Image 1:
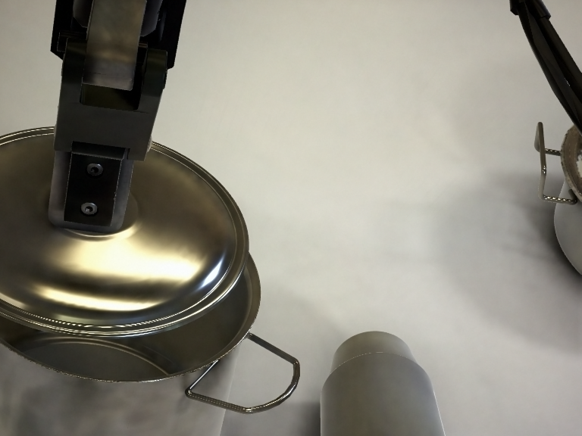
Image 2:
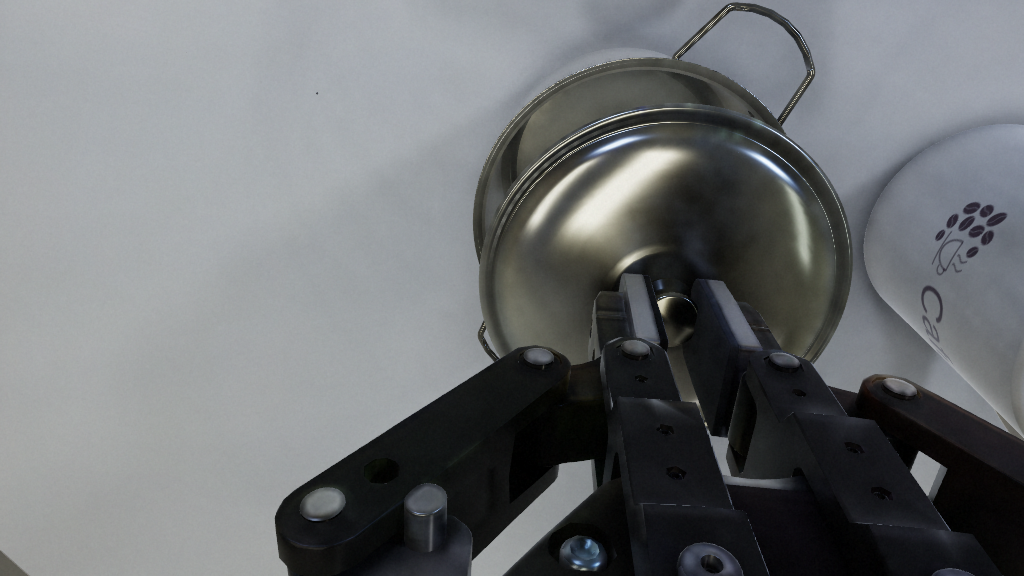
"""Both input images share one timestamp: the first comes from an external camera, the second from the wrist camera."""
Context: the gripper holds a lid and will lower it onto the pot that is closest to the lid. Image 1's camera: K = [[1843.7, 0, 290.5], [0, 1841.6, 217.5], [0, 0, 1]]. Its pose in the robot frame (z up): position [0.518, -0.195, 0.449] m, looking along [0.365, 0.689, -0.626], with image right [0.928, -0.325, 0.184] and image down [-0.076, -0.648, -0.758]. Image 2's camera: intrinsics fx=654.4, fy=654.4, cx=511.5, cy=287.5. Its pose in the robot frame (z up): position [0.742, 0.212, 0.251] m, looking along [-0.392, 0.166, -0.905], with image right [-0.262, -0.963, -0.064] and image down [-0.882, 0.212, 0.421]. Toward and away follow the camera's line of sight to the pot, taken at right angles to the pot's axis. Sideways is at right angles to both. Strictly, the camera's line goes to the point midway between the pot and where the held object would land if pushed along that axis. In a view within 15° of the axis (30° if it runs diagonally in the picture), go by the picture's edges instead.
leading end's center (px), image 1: [88, 226]
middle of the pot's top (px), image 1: [109, 272]
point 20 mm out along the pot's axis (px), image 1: [117, 223]
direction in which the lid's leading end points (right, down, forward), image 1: [-0.18, 0.76, 0.62]
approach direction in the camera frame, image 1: [-0.18, 0.76, 0.63]
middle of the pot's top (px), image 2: [634, 229]
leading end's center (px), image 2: [660, 289]
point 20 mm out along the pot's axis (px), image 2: [642, 255]
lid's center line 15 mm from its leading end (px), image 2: [668, 315]
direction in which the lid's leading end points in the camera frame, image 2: [0.07, -0.43, 0.90]
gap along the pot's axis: 22 mm
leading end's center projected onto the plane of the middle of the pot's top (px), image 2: [649, 258]
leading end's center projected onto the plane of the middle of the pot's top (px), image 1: [80, 280]
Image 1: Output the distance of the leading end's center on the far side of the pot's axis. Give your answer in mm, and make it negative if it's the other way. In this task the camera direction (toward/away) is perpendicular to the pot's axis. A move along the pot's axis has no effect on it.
-6
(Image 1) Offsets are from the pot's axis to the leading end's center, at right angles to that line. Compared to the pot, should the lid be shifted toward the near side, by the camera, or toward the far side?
Toward the far side, 6 mm.
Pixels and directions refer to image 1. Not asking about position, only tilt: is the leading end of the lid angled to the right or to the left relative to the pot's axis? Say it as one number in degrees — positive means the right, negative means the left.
+1
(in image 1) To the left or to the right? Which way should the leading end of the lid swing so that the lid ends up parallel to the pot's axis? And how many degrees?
left, 1°
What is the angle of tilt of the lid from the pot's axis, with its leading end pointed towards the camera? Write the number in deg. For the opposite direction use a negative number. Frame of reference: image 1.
0
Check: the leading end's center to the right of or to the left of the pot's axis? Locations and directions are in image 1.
left
